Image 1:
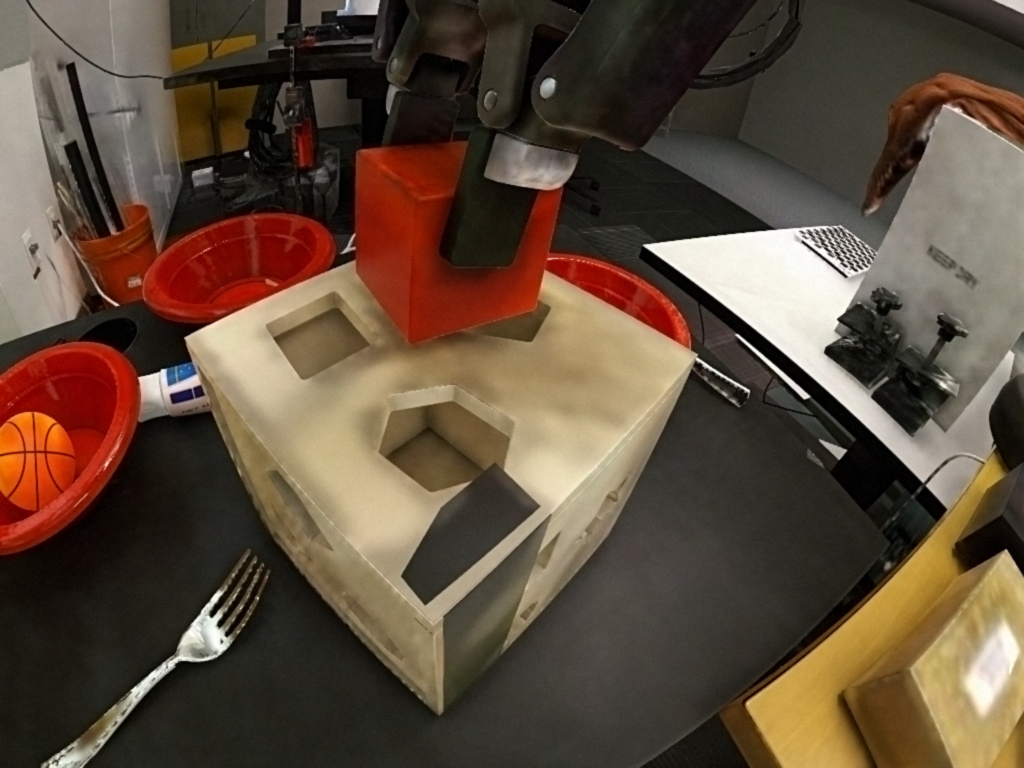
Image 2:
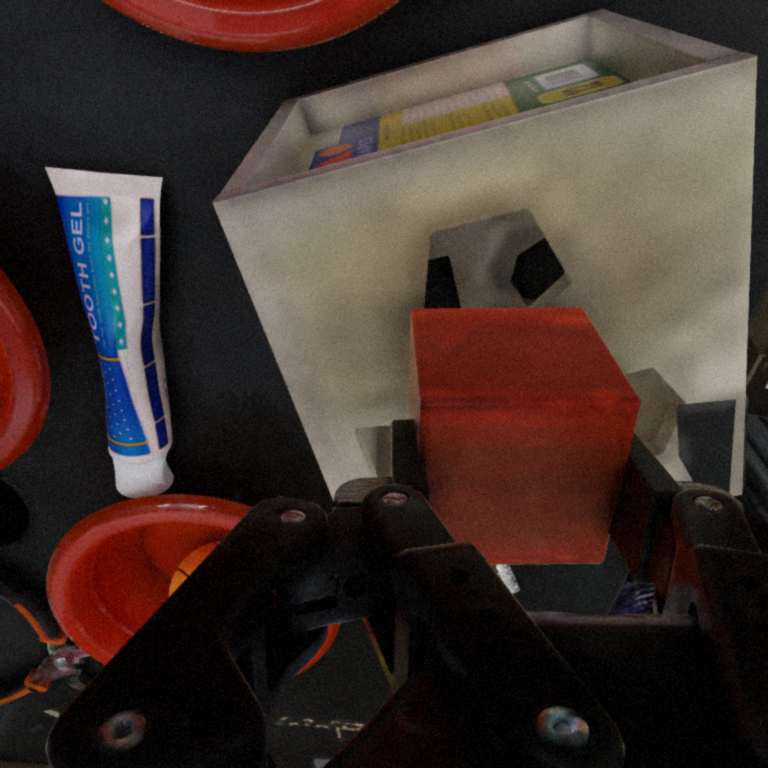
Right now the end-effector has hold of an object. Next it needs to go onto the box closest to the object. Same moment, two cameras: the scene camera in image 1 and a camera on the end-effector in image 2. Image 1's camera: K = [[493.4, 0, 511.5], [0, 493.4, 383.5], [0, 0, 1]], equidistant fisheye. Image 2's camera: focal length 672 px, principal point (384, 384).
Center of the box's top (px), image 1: (443, 341)
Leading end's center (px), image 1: (442, 290)
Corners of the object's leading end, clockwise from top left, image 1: (354, 273), (467, 250), (536, 310), (409, 347)
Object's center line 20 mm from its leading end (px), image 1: (448, 239)
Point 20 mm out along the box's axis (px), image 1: (445, 293)
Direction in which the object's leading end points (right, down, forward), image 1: [-0.16, 0.73, 0.67]
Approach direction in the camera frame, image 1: [-0.12, 0.73, 0.68]
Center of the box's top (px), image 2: (513, 369)
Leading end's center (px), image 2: (490, 383)
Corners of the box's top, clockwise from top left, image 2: (209, 204), (761, 55), (744, 494), (358, 564)
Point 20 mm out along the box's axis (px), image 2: (524, 407)
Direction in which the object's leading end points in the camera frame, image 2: [-0.01, -0.52, 0.85]
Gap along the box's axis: 15 mm
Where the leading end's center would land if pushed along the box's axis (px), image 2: (484, 357)
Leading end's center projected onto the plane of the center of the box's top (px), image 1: (441, 324)
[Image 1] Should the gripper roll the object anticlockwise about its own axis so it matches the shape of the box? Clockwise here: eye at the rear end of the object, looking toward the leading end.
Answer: Yes
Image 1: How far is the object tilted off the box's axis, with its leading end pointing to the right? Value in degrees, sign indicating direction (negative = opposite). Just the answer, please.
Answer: -2
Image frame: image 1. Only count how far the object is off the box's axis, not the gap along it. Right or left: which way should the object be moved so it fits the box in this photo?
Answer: right
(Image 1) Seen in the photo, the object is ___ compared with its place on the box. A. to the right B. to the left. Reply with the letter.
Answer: B
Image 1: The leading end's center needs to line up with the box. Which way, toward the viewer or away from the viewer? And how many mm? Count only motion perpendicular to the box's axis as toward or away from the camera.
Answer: 10 mm toward
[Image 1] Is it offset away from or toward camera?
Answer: Away
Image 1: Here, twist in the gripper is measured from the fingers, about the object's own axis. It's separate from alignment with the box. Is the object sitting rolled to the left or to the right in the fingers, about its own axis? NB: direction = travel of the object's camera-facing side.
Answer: Right
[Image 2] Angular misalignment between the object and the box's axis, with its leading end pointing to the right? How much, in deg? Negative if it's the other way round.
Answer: -1
